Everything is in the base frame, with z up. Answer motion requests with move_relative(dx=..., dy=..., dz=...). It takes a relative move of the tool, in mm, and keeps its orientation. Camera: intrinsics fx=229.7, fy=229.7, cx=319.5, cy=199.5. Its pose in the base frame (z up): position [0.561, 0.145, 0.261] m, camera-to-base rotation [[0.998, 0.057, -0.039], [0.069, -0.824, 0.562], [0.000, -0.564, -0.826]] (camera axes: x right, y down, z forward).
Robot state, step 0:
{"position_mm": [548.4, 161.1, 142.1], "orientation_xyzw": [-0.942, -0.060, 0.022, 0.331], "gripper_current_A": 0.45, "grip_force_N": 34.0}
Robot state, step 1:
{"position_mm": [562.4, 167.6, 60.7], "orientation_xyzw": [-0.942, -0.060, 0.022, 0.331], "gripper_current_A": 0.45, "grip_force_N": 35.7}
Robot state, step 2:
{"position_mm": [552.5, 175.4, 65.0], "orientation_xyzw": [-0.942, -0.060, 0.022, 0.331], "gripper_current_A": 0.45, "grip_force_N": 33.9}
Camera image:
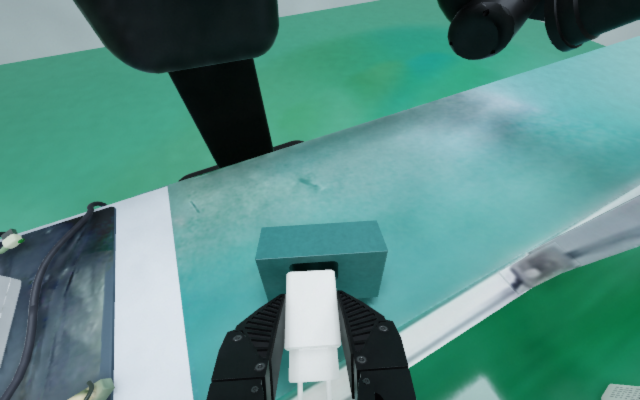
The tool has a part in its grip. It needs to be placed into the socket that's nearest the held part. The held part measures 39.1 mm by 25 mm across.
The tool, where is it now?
[552.5, 175.4, 65.0]
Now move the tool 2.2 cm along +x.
move_relative(dx=22.0, dy=0.0, dz=0.0)
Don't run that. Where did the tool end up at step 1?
[562.4, 167.6, 60.7]
